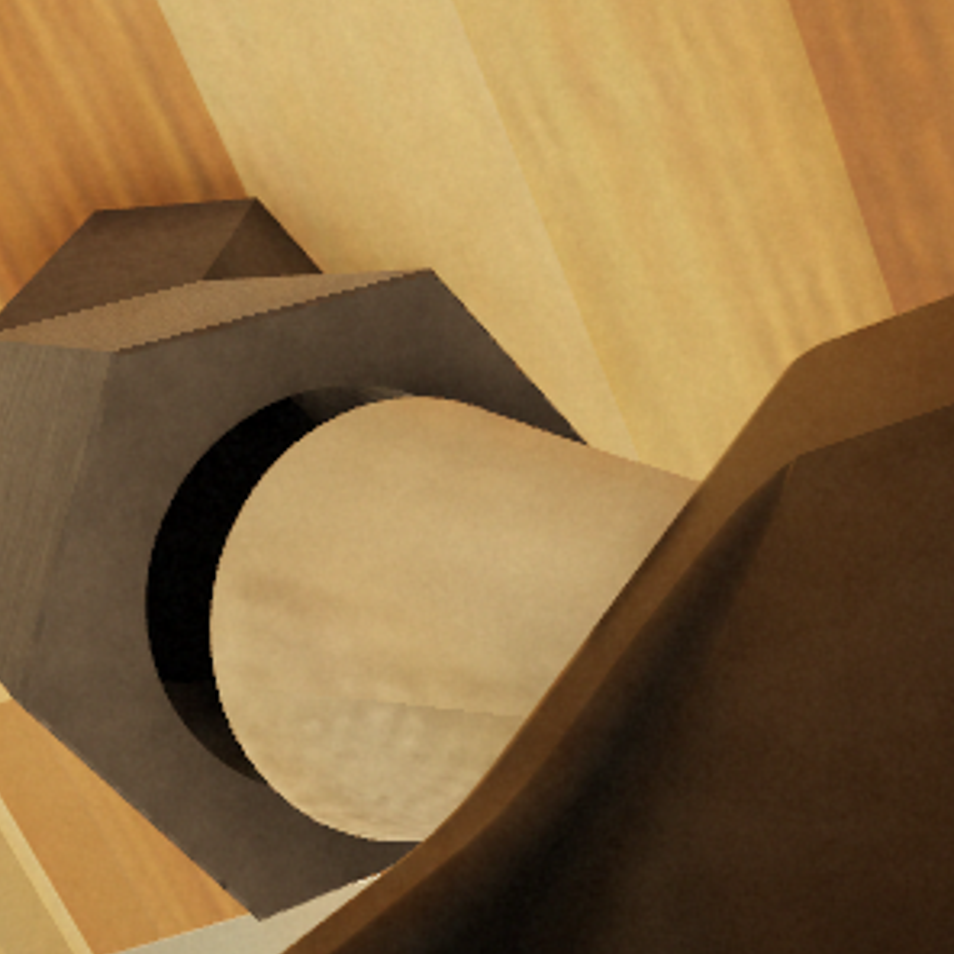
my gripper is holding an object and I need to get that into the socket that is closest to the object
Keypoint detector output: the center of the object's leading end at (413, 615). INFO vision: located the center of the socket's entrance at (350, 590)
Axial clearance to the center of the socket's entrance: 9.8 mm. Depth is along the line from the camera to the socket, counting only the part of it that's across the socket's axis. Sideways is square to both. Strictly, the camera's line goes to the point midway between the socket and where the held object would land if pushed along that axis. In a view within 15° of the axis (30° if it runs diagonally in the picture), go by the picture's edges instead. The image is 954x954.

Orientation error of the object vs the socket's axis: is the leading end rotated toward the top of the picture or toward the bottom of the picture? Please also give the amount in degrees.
6° down

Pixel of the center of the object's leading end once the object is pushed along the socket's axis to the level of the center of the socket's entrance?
(355, 590)

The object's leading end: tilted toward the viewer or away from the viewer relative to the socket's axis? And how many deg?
3° toward

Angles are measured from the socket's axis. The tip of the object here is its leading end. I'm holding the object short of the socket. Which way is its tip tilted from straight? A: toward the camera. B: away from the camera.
A

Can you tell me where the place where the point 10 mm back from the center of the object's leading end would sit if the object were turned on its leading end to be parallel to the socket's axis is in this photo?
(485, 646)

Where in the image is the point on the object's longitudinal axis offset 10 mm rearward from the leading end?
(500, 630)
